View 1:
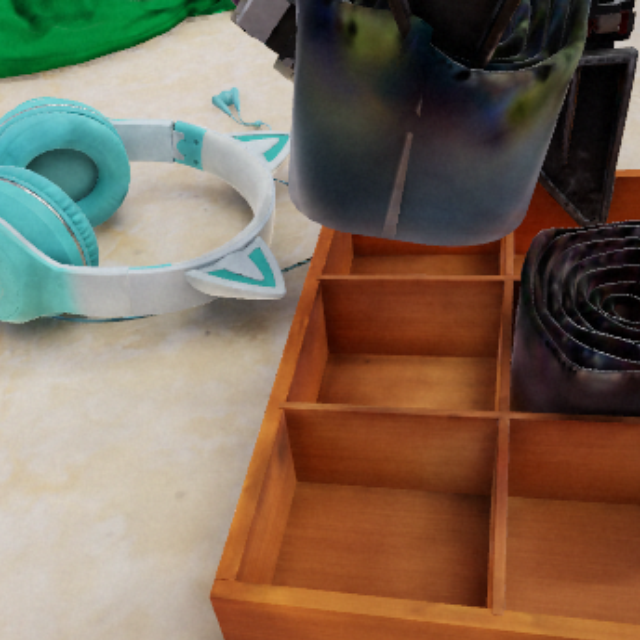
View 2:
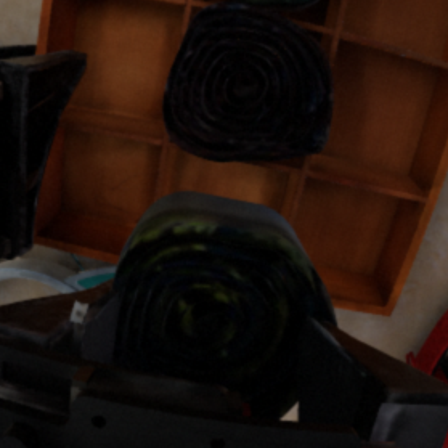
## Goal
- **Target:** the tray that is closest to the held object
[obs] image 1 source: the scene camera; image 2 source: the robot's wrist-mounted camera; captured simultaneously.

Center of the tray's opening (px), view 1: [399, 338]
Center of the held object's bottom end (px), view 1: [409, 174]
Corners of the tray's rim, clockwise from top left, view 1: [318, 279], [504, 280], [500, 412], [284, 403]
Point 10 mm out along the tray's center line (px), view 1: [399, 319]
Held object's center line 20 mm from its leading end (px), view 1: [419, 119]
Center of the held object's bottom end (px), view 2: [213, 278]
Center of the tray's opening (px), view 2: [221, 221]
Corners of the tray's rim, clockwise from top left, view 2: [167, 147], [301, 174], [270, 287], [151, 264]
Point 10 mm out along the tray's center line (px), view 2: [220, 228]
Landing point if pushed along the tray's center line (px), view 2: [224, 214]
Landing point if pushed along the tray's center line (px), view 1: [412, 340]
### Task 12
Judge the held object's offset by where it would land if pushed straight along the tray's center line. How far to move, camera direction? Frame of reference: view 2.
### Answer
5.1 mm away from the camera.
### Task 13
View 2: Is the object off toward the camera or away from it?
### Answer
toward
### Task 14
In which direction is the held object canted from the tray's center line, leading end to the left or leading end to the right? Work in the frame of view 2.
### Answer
Left
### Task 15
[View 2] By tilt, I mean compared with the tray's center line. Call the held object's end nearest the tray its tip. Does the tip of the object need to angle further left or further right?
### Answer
Further right
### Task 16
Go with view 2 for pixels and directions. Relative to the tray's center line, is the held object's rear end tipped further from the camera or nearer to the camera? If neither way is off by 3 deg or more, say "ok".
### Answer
Nearer
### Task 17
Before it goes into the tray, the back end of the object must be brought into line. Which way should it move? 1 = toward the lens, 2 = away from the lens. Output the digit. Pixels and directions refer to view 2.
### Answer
2
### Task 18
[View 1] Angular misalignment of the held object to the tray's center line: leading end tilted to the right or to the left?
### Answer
Left
